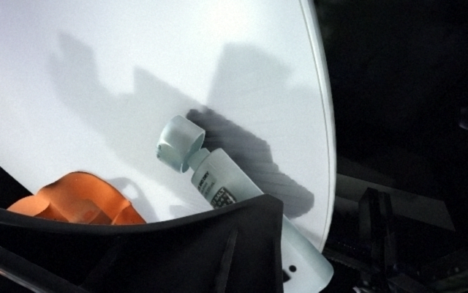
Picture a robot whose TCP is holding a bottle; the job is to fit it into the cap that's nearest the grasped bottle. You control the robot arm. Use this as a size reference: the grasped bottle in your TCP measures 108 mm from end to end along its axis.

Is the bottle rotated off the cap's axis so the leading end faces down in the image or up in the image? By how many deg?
up, 14°
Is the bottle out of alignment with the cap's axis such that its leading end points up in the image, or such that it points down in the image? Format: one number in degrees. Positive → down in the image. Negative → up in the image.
-14
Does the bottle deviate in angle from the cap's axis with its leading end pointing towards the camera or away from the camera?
away
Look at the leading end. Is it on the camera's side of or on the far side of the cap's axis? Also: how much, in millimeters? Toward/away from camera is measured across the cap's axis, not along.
Unclear from this view: probably between 10 mm to the camera's side and 6 mm to the far side. I'd look again from closer, or from another side.
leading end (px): [197, 156]
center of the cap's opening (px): [192, 153]
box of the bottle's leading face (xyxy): [187, 147, 206, 164]
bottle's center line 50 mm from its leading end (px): [242, 207]
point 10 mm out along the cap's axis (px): [203, 161]
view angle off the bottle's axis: 68°
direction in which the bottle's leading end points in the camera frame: [-0.67, -0.68, 0.30]
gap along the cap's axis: 4 mm
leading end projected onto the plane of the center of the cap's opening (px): [192, 153]
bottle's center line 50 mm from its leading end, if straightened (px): [253, 192]
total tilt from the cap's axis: 19°
